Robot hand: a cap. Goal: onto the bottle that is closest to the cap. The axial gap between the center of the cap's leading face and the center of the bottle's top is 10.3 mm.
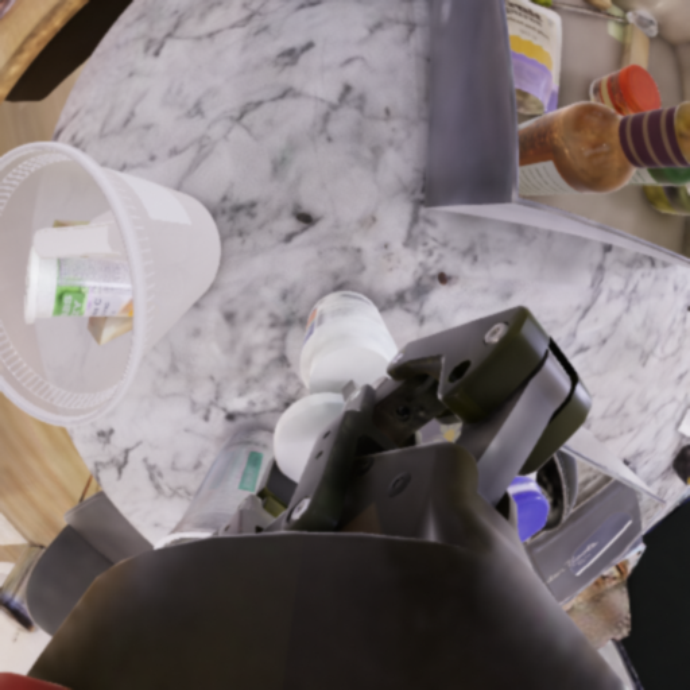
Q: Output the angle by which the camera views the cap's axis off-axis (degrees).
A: 31

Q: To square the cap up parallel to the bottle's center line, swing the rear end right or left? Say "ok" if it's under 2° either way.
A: Left

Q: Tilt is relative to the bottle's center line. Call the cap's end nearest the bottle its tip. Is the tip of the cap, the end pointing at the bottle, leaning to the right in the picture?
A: No

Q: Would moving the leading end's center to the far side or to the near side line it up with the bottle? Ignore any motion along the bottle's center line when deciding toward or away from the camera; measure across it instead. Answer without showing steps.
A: Near side

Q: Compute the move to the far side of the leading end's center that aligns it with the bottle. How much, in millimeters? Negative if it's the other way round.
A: -20

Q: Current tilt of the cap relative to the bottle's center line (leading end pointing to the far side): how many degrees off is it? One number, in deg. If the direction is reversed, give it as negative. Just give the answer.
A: 6

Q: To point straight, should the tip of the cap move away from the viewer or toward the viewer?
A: toward

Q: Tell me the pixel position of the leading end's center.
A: (324, 438)

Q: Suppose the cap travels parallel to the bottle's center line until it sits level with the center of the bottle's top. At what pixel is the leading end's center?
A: (324, 426)
